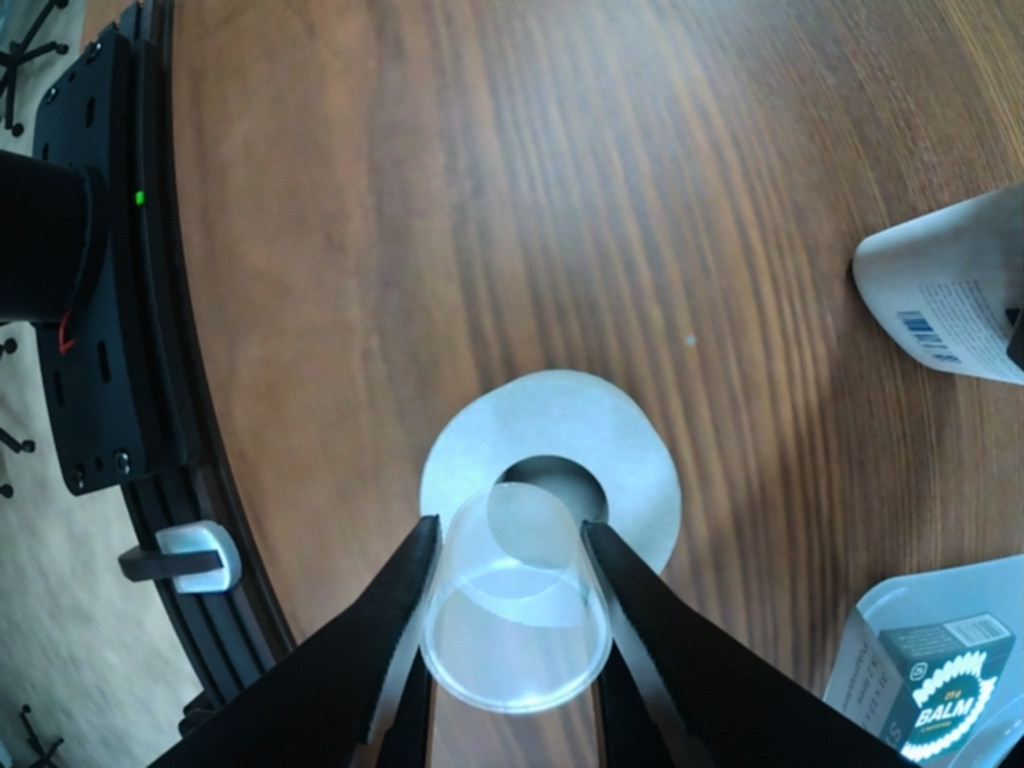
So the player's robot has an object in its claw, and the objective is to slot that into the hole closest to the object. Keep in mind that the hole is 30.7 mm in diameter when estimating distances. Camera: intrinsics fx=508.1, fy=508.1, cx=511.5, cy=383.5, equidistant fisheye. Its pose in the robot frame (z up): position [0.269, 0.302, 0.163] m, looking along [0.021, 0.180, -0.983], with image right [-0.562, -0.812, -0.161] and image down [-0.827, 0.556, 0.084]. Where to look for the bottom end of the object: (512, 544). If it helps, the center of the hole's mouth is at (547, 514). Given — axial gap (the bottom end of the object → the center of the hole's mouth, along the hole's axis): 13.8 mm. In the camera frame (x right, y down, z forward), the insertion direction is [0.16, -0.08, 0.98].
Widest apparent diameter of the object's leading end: 131 px
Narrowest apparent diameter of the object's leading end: 119 px
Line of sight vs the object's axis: 22°
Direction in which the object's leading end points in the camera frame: [-0.01, -0.07, 1.00]
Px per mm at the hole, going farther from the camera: 3.7
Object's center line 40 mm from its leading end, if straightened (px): (471, 640)
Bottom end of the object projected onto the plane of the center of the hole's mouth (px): (521, 523)

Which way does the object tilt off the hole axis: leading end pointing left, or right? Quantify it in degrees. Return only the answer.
Left, 9°

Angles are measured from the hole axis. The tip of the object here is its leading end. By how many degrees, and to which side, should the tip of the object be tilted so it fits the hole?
9° to the right

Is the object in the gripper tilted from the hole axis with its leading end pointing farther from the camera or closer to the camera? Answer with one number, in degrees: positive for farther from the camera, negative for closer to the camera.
+4

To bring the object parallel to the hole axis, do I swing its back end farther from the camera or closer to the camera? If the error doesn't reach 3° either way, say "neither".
Farther

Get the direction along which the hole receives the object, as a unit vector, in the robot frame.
[0.00, 0.00, -1.00]

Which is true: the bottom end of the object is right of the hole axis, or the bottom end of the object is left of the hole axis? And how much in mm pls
Left, 5.3 mm

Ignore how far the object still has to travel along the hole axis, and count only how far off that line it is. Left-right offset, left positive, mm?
5.3 mm

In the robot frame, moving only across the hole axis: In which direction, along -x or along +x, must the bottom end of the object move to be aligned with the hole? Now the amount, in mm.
-x, 1.3 mm

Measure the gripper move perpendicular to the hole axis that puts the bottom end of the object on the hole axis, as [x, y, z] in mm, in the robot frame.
[-1.3, -7.0, 0.0]

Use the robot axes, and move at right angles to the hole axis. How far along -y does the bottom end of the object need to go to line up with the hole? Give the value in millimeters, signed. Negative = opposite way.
+7.0

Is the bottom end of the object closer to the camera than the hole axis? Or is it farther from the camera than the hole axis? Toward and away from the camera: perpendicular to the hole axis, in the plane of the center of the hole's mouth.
Farther

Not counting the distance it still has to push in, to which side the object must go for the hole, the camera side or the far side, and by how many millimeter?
To the camera side, 4.7 mm.
